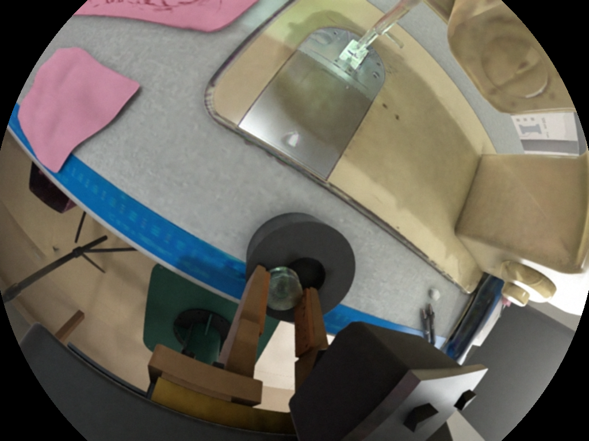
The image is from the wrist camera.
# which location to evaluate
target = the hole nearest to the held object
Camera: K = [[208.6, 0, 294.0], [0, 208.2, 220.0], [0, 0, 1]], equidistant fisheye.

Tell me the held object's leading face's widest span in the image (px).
38 px
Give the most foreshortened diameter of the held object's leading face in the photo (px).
33 px
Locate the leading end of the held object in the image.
[280, 283]
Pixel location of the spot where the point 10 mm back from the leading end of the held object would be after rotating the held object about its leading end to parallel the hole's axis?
[283, 292]
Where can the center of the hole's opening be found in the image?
[304, 278]
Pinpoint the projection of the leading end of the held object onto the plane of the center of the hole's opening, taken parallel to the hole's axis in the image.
[279, 282]
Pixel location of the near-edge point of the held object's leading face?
[273, 267]
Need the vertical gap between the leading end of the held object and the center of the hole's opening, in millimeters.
2 mm
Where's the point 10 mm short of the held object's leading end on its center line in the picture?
[281, 293]
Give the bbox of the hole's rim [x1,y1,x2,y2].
[281, 257, 325, 297]
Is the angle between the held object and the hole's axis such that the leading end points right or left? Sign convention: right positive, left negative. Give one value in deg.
3
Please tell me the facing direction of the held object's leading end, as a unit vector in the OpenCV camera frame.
[-0.14, -0.21, 0.97]
